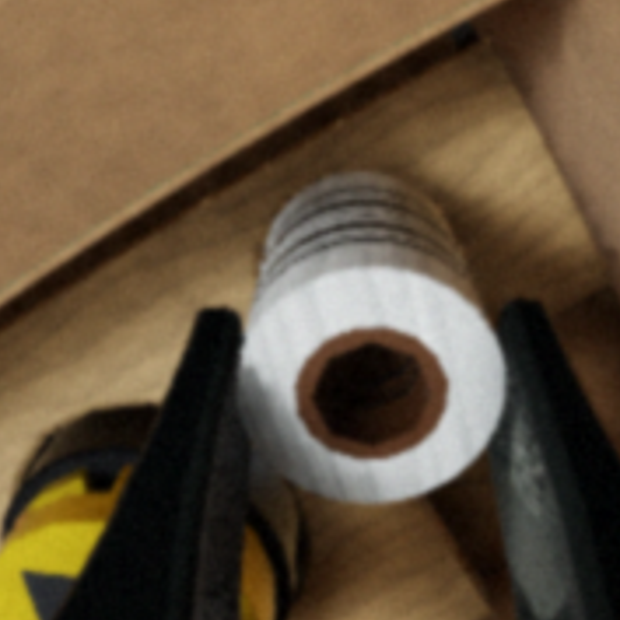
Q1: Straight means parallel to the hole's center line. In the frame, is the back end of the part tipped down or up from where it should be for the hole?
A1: down

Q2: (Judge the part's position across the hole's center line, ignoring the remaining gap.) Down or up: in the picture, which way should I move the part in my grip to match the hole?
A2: down
